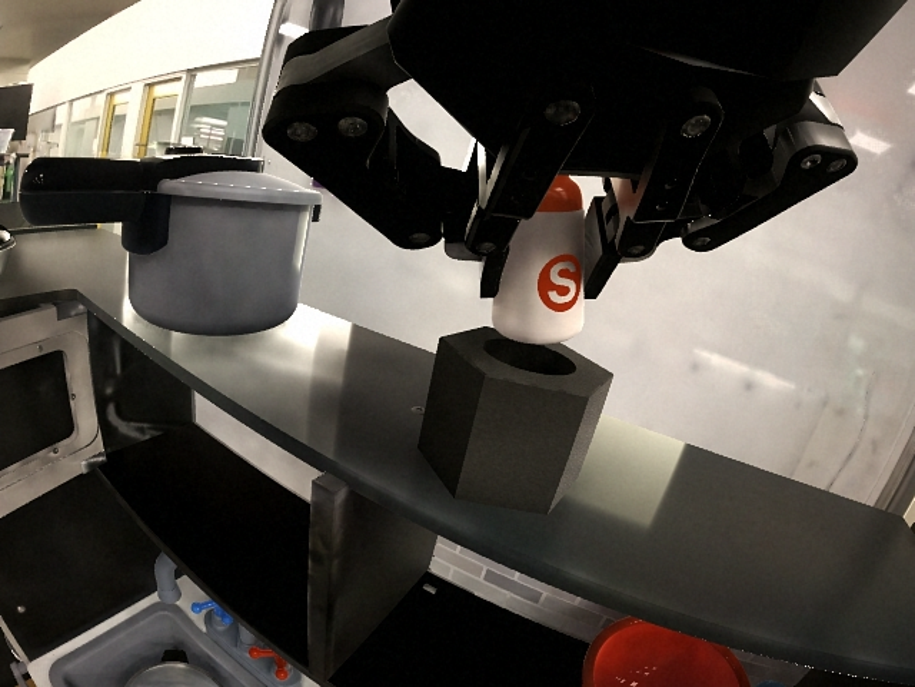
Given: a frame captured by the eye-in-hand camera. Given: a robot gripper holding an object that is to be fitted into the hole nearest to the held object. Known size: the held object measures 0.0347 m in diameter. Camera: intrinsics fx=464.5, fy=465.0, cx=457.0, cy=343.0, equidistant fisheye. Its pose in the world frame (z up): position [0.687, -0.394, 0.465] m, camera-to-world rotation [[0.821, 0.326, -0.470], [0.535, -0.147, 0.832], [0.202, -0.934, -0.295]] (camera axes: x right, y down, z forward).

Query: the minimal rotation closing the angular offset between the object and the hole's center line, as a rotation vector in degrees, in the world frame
[-14, 7, 0]
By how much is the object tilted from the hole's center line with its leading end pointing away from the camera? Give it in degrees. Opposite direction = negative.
11
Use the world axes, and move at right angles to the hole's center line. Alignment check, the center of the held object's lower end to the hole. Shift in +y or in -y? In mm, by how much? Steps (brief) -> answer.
Move right ≈ 0.0 mm, along [0.94, 0.34, 0.00]
Move away from the camera ≈ -5.7 mm, along [-0.34, 0.94, 0.00]
y: 0.0 × 0.34 + -5.7 × 0.94 = -5.4 mm
Answer: 5.4 mm -y
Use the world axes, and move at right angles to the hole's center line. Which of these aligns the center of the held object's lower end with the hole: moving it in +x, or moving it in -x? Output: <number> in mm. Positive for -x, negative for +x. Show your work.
Move right ≈ 0.0 mm, along [0.94, 0.34, 0.00]
Move away from the camera ≈ -5.7 mm, along [-0.34, 0.94, 0.00]
x: 0.0 × 0.94 + -5.7 × -0.34 = 1.9 mm
Answer: -1.9
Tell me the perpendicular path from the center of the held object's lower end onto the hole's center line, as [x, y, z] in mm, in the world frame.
[1.9, -5.4, 0.0]
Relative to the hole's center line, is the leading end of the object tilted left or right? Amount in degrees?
11° right
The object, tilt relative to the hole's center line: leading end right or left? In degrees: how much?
11° right
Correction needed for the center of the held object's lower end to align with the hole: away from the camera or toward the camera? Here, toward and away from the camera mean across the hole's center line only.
Toward
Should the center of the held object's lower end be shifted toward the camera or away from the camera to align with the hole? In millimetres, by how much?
5.7 mm toward
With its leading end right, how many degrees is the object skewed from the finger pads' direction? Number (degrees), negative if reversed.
1
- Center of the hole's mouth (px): (529,355)
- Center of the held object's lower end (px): (537,327)
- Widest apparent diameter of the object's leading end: 87 px
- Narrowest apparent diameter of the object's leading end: 35 px
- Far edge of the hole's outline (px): (533,343)
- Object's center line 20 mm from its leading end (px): (539,277)
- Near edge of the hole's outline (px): (525,370)
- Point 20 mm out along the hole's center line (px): (543,304)
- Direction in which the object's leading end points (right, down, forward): [0.03, 0.90, 0.43]
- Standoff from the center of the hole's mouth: 9.7 mm
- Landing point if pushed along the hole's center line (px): (530,351)
